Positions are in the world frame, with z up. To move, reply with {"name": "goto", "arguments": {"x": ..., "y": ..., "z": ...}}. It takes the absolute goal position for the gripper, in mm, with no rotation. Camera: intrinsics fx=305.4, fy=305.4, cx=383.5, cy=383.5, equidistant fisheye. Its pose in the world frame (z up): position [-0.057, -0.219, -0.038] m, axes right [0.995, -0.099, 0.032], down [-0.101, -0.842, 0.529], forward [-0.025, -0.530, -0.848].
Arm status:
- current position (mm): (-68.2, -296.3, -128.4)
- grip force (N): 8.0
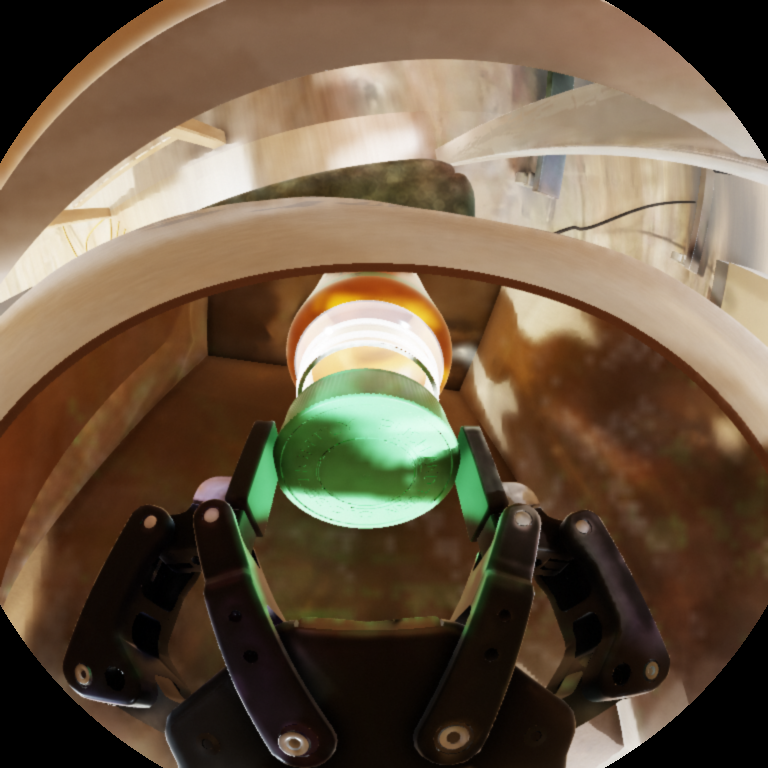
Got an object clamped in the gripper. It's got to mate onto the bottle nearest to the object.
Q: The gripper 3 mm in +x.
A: {"name": "goto", "arguments": {"x": -65.2, "y": -296.3, "z": -128.4}}
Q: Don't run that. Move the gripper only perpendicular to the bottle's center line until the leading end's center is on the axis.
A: {"name": "goto", "arguments": {"x": -66.4, "y": -286.6, "z": -128.4}}
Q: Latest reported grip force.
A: 8.0 N
